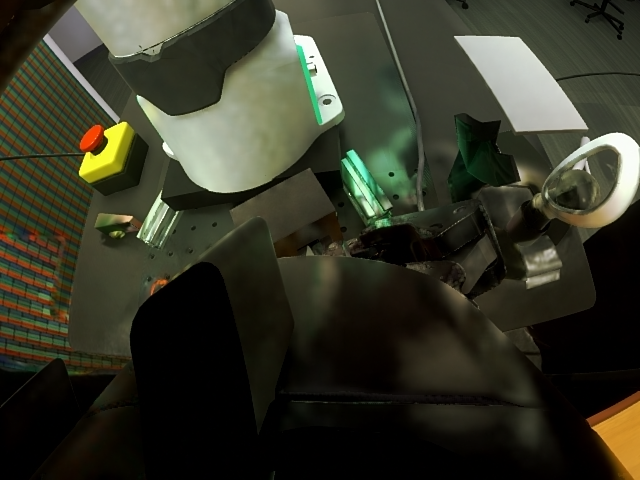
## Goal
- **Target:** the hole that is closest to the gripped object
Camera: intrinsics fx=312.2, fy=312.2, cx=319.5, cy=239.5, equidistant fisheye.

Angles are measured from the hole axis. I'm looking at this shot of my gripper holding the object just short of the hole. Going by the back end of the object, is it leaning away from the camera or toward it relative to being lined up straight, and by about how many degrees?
Away from the camera, 11°
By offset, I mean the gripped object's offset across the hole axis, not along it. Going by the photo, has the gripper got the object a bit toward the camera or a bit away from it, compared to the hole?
A bit toward the camera, 3.1 mm.
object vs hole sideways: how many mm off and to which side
5.1 mm, right
